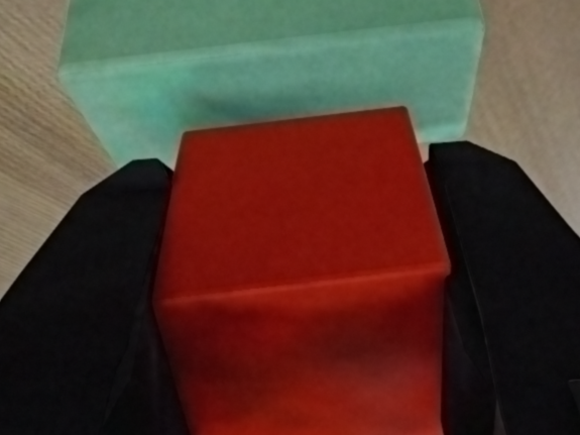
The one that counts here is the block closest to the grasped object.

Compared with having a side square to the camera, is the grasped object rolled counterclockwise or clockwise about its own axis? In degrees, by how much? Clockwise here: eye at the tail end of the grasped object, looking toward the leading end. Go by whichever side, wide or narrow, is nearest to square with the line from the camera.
counterclockwise, 5°

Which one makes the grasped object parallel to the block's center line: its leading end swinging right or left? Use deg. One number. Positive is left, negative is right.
1

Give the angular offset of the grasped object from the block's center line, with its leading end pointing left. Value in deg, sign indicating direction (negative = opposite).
-1

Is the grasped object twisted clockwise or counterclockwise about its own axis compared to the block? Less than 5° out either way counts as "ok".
ok

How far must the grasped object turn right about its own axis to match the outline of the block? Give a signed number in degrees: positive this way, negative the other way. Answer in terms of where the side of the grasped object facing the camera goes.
-1

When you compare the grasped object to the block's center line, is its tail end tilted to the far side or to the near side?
near side

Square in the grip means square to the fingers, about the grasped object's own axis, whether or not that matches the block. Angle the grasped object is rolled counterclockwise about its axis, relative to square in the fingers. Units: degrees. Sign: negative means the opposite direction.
2
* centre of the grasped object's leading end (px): [307, 202]
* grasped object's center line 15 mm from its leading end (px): [310, 282]
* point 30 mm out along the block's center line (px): [292, 309]
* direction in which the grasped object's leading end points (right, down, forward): [-0.07, -0.53, 0.85]
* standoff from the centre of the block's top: 14.8 mm
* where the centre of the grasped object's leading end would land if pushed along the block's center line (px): [301, 113]
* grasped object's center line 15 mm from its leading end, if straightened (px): [313, 308]
